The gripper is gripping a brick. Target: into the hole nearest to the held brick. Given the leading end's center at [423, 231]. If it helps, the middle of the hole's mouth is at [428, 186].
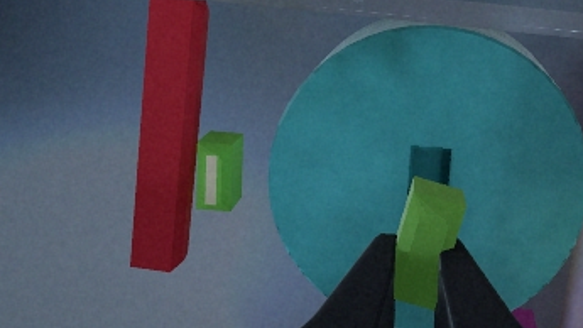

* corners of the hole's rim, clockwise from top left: [410, 145], [452, 148], [446, 226], [404, 223]
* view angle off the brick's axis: 17°
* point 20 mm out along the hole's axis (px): [426, 223]
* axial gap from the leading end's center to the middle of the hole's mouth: 35.3 mm
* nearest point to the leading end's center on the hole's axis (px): [425, 260]
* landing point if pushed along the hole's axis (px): [427, 163]
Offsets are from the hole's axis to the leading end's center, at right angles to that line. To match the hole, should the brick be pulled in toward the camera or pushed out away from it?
Pushed out
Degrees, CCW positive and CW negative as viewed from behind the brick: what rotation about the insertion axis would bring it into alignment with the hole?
12°
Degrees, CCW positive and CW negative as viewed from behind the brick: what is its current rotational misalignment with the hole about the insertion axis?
-12°
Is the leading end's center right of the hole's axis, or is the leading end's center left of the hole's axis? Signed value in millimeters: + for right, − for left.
-0.4
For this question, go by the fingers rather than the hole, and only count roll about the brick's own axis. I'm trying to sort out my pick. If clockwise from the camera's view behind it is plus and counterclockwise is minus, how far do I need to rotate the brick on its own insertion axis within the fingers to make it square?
-14°
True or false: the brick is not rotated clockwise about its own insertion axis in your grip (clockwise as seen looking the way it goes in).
False
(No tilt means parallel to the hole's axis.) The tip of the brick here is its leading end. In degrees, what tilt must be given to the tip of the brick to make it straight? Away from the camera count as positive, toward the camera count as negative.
-6°
